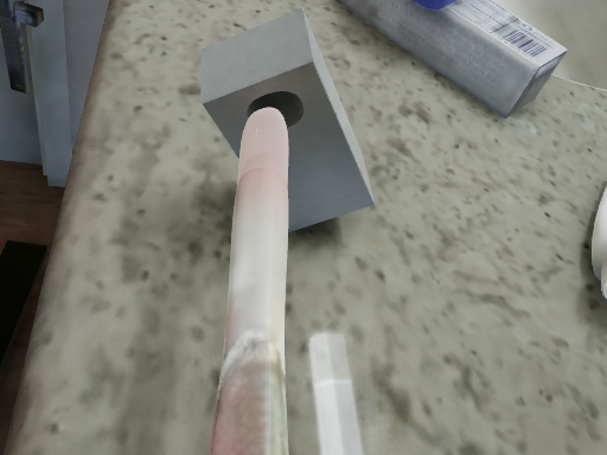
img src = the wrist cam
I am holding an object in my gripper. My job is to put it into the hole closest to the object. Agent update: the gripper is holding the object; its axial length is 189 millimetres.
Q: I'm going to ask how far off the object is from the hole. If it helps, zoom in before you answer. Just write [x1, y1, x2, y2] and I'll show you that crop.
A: [190, 60, 370, 240]
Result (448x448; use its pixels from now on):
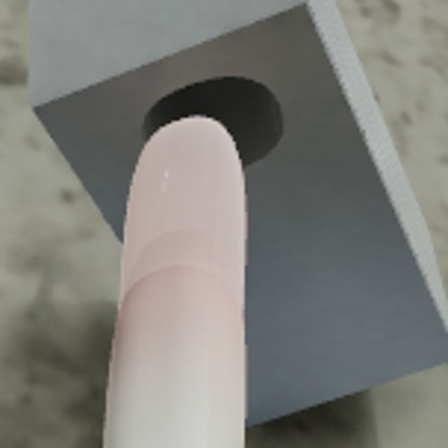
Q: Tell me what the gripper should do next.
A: Swing the object's tail end 5° right and 5° away from the camera, pivoting on its leading end. Shift the object 2.5 mm right. Then guide it straight in.
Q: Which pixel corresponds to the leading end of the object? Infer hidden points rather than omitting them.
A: (190, 135)
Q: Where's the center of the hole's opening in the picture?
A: (213, 128)
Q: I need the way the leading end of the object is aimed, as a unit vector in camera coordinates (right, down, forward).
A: [-0.01, -0.72, 0.69]
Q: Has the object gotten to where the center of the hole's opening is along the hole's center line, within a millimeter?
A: Yes
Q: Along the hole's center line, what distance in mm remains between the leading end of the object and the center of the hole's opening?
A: 0.7 mm
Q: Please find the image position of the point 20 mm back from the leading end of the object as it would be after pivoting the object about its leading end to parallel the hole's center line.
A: (204, 268)
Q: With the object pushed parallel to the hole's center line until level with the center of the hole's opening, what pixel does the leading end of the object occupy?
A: (190, 131)
